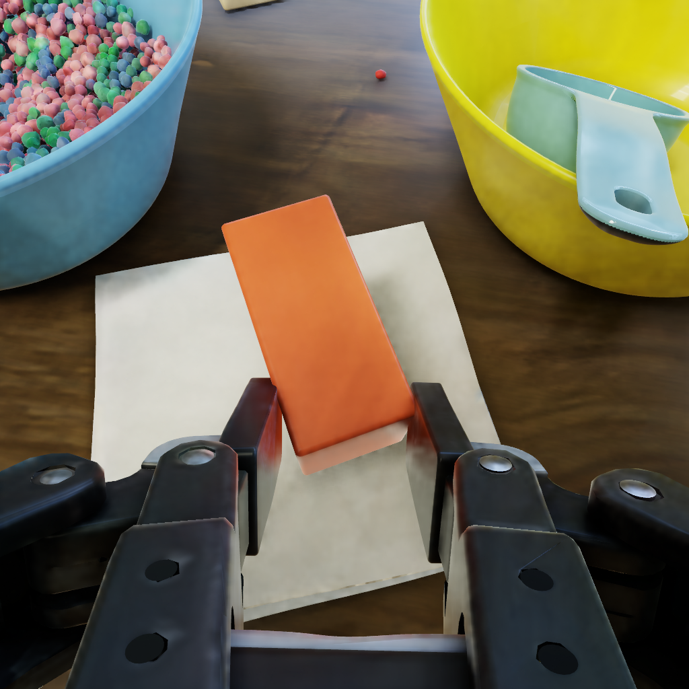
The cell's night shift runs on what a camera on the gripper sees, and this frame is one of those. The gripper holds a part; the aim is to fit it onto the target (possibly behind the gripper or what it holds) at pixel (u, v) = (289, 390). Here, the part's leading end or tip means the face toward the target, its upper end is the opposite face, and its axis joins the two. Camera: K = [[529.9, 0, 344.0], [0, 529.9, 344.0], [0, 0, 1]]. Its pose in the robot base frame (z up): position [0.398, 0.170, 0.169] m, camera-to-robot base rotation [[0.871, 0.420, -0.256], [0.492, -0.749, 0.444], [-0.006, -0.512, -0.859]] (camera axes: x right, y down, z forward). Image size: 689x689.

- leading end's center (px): (317, 357)
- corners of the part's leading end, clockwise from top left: (240, 283), (329, 256), (403, 440), (303, 477)
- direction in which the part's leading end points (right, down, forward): [-0.02, 0.36, 0.93]
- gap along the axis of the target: 22.1 mm
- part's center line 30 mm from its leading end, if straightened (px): (311, 295)
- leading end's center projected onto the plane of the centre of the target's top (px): (321, 391)
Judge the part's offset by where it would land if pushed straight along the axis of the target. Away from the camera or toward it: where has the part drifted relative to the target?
Toward it
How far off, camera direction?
2.4 mm too close to the camera.
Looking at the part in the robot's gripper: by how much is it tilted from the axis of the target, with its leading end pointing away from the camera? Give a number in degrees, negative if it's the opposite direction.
10
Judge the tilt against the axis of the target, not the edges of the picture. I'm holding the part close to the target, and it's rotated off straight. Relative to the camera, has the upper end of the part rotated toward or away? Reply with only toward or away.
toward
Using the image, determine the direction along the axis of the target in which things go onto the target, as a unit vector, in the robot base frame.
[0.00, 0.00, -1.00]
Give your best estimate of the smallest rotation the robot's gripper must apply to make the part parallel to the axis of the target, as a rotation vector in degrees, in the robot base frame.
[-8, -6, 0]
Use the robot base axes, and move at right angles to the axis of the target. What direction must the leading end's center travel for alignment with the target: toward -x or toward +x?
-x
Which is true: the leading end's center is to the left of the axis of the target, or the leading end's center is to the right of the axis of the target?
right
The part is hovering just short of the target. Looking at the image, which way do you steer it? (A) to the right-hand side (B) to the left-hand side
B
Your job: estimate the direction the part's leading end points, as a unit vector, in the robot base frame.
[-0.10, 0.13, -0.99]
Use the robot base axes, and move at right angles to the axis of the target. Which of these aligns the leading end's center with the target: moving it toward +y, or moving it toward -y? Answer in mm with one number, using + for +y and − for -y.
-4.4
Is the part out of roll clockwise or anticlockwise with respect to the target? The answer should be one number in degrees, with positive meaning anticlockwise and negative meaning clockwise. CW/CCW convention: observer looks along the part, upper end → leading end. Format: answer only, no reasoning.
9
